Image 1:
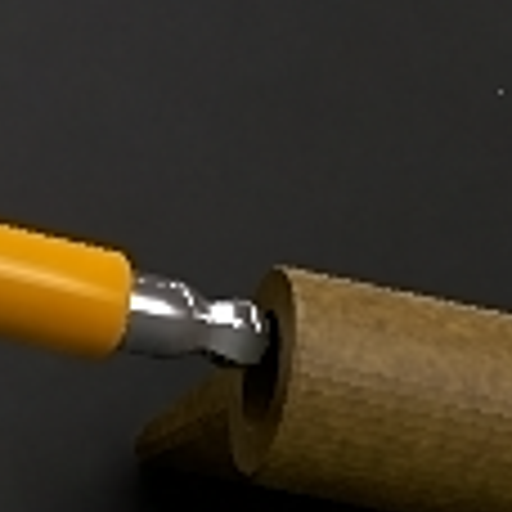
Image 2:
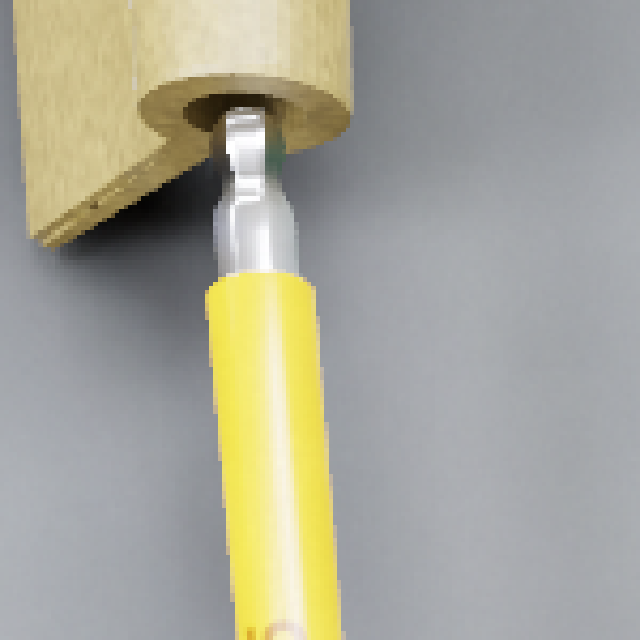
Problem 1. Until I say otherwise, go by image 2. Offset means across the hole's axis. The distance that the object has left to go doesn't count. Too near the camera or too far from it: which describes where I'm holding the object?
Too near the camera.
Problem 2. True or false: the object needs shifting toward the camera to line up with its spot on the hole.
False
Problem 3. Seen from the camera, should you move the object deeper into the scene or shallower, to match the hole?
Deeper
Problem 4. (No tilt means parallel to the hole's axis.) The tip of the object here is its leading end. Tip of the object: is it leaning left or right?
Left.
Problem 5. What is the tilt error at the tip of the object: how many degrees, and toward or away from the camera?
5° away from the camera
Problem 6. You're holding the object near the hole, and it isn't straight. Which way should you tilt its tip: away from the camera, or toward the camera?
toward
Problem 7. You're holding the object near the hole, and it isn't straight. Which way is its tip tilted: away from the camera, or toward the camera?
away
